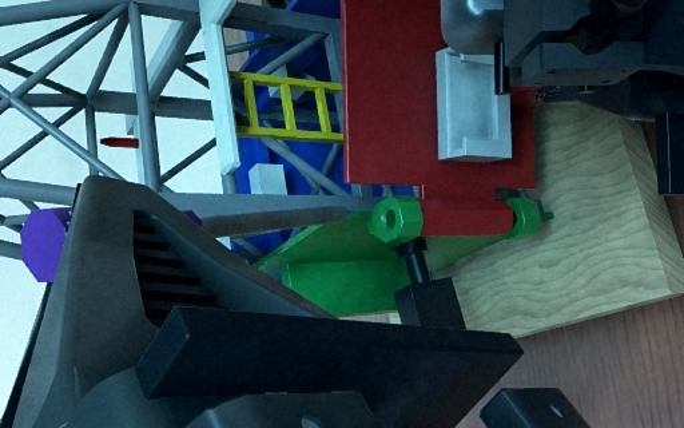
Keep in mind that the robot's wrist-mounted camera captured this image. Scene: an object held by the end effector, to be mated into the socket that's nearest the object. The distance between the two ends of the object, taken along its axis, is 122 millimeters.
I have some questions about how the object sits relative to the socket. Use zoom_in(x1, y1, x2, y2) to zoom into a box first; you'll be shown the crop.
zoom_in(260, 130, 440, 310)
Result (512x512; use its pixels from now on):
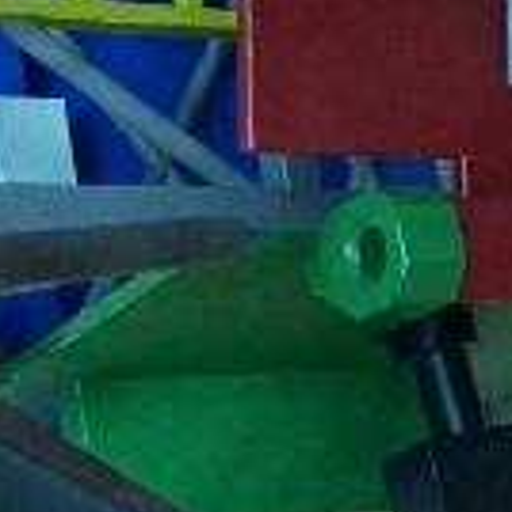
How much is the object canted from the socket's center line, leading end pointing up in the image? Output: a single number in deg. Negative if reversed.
3
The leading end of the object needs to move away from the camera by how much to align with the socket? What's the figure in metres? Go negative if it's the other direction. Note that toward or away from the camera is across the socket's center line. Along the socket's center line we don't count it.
0.0033
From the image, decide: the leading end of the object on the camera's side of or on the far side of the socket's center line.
camera's side
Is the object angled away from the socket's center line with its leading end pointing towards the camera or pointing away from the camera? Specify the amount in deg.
27 degrees away
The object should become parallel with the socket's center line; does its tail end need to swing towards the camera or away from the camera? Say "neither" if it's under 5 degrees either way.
away
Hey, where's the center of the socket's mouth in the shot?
[365, 253]
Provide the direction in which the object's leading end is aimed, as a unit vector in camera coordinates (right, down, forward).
[0.52, -0.06, 0.85]
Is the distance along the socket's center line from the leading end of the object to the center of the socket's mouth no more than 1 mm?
no
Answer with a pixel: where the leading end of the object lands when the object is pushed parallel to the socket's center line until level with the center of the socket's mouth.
[380, 235]
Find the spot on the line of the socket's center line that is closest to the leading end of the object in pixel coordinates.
[236, 253]
